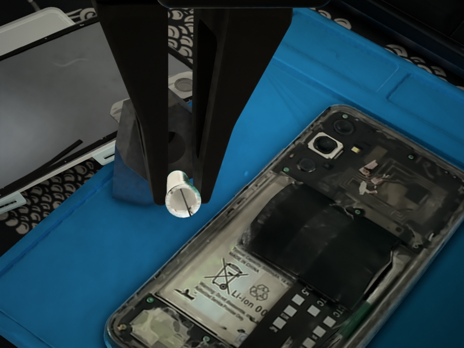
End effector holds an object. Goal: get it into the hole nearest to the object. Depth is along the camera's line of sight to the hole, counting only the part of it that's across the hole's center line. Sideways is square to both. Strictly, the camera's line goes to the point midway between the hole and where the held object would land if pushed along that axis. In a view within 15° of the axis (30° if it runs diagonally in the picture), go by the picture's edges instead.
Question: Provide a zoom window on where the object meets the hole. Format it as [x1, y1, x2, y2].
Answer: [120, 110, 260, 250]
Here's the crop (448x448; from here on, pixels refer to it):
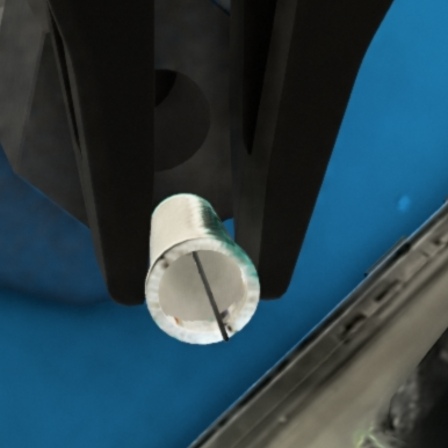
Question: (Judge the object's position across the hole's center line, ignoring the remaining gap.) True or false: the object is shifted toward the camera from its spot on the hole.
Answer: False
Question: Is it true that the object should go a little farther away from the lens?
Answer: No
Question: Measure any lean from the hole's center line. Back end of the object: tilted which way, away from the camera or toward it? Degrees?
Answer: Toward the camera, 3.4°
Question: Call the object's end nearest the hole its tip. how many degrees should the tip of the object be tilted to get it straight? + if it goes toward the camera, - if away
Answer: +3.4°
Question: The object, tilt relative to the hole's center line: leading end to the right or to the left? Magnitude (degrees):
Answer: 4.4 deg right
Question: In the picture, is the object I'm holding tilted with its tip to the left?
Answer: No
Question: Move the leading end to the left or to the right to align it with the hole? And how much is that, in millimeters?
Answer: 3.2 mm right
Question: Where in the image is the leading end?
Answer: (183, 224)
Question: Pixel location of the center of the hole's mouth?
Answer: (156, 121)
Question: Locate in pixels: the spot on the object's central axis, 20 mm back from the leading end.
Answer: (202, 287)
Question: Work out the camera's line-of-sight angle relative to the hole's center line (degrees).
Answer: 21.2
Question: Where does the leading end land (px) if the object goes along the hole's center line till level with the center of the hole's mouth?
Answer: (153, 171)
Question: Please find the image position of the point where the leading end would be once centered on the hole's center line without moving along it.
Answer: (186, 171)
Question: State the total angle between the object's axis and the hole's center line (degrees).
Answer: 5.5
